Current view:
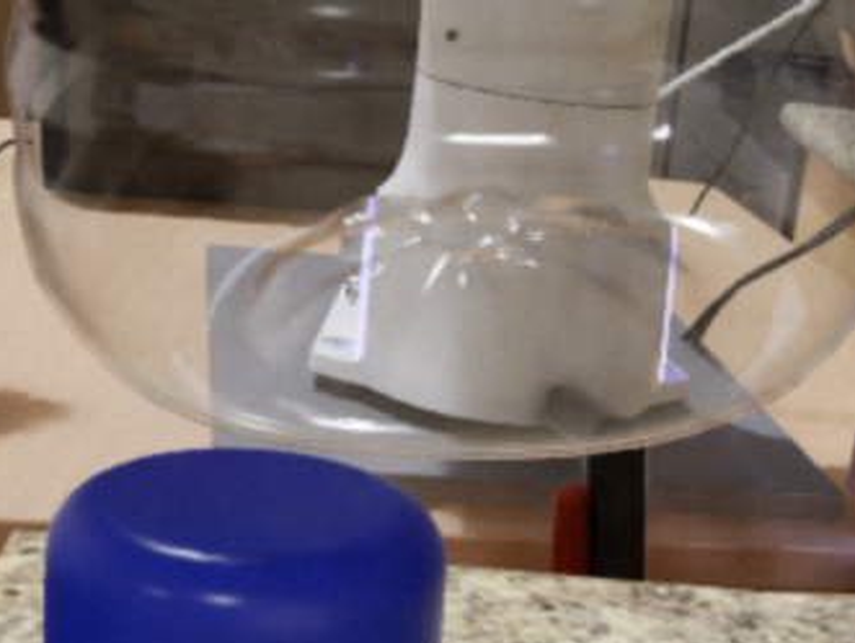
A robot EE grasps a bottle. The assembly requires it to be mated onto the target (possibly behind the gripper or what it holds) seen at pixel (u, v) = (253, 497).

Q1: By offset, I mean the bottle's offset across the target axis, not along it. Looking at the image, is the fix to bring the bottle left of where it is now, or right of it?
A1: The fix is to bring it left.

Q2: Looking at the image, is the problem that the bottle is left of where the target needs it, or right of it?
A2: It's right of it.

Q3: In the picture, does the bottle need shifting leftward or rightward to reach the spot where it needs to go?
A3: It needs shifting leftward.

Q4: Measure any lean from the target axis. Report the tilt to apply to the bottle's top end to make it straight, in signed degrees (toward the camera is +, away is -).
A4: -10°

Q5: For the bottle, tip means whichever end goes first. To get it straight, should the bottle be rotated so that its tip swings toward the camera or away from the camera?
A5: Toward the camera

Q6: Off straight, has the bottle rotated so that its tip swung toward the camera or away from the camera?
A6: Away from the camera

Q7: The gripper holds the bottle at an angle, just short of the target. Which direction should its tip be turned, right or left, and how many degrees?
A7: Left, 7 degrees

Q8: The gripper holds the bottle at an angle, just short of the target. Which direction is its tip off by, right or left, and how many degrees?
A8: Right, 7 degrees

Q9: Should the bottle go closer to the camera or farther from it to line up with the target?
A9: Closer

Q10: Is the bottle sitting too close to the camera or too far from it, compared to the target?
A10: Too far

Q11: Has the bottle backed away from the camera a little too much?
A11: Yes
